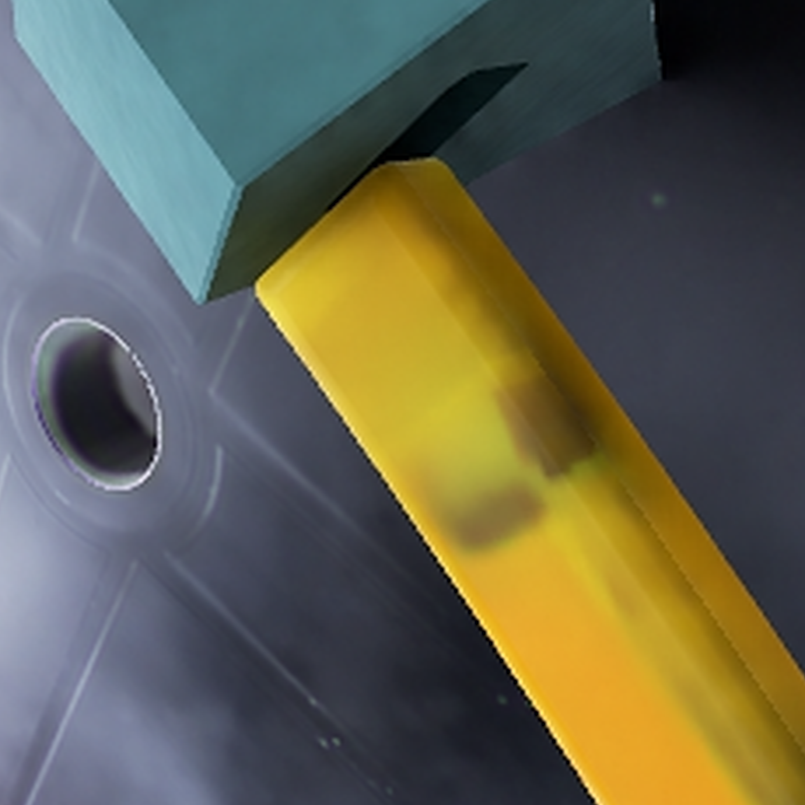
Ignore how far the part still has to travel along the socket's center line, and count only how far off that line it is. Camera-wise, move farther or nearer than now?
Farther
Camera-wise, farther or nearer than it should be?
Nearer
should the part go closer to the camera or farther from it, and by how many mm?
farther from the camera, 3 mm
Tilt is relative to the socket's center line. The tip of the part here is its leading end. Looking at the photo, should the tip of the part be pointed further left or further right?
It should be pointed further left.
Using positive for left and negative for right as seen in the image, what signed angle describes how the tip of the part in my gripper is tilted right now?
-2°
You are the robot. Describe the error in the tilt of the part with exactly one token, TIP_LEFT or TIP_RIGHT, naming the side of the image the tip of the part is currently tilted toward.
TIP_RIGHT
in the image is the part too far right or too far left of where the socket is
too far left
